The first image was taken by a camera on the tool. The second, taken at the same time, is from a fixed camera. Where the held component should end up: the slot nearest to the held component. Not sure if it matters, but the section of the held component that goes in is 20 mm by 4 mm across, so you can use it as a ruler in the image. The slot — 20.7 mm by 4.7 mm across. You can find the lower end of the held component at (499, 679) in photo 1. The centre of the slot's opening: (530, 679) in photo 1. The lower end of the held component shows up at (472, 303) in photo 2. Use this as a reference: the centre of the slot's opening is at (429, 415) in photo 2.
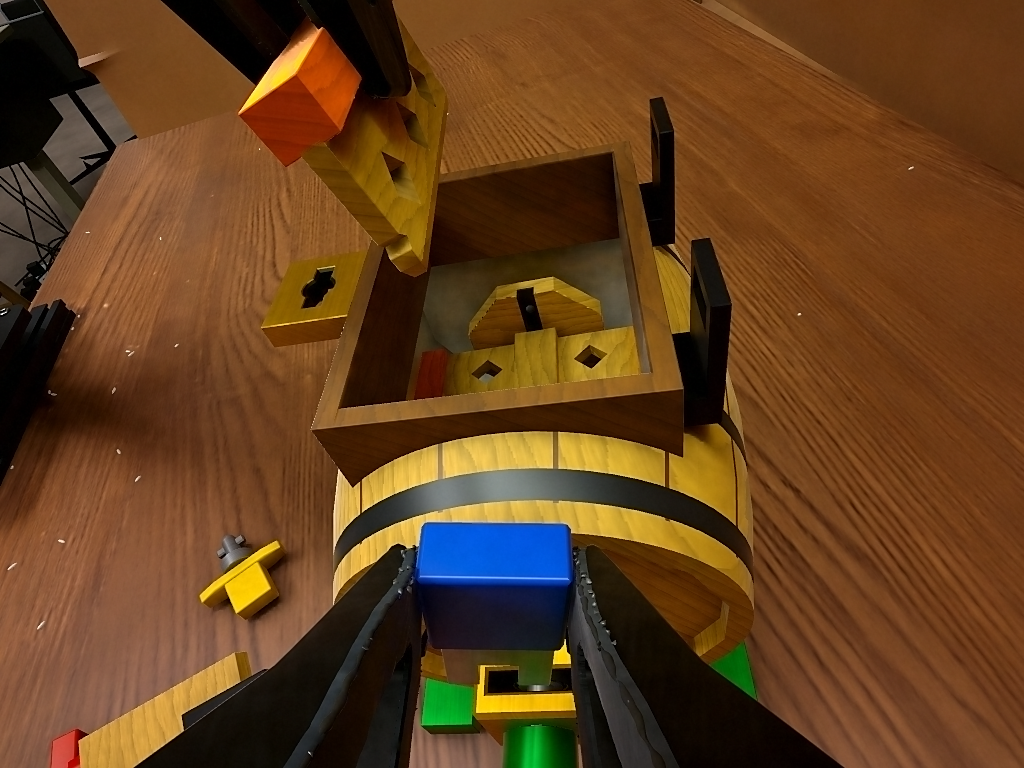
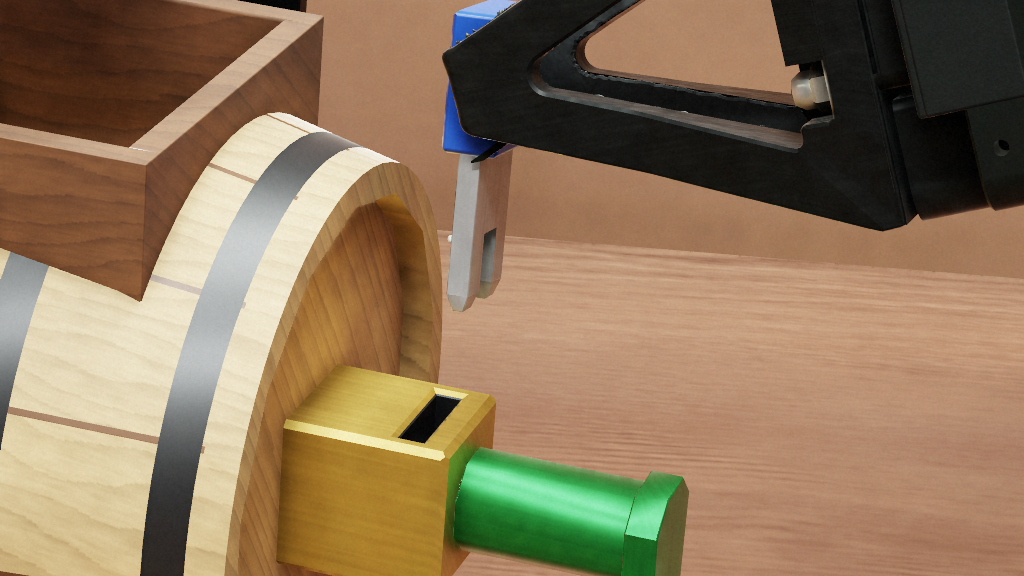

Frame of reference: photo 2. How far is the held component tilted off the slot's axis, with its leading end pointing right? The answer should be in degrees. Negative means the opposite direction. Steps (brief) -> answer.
Leading end at (472, 303)
50 mm back along its center line: (498, 12)
If it were straight, that would be at (493, 26)
The difference has a component of 5.0 px right
At about 6.0 px/mm, that's 5.0 / 6.0 = 0.8 mm
Its upper end leans asin(0.8 / 50) = 1° that way, so its leading end points left
Answer: -1
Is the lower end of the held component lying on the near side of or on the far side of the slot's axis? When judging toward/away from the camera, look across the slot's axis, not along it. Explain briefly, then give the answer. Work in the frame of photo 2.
Photo 2: leading end at (472, 303), slot at (429, 415)
Photo 1: leading end at (499, 679), slot at (530, 679)
Let g be the gap along the axis, d the offset away from photo 2's camera, and s the offset to the right in photo 2
s ≈ 5.9 mm
In photo 2 it looks 19.5 mm out along the axis: 0.91 g + 0.42 d = 19.5
In photo 1 it looks -5.3 mm across the axis (right is positive): 0.97 d - 0.25 s = -5.3
Solving: g = 23.2 mm, d = -3.9 mm
Answer: near side
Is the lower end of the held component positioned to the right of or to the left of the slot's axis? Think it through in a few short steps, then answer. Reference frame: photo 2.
Leading end at (472, 303), slot at (429, 415)
Gap along the axis ≈ 23.5 mm
Pushed straight in, it lands at (463, 427)
Its miss has a component of 34.1 px right
Scale that way ≈ 5.78 px/mm
Offset = 34.1 / 5.78 = 5.9 mm
Answer: right
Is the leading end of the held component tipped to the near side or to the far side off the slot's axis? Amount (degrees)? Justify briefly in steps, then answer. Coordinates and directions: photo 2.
If it were straight, the held component would be seen about 67° from end-on
It's seen about 78° from end-on
Its upper end leans 78 - 67 = 11° to the far side, so its leading end points to the near side
Answer: near side, 11°
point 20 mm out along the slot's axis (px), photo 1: (513, 649)
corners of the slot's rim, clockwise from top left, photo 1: (487, 669), (575, 665), (576, 690), (486, 693)
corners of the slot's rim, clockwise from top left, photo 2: (435, 388), (464, 394), (424, 442), (394, 435)
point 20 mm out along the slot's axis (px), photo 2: (437, 309)
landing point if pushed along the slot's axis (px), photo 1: (521, 711)
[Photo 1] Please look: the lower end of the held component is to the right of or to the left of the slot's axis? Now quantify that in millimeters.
left, 2.3 mm
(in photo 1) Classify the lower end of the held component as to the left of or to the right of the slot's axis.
left
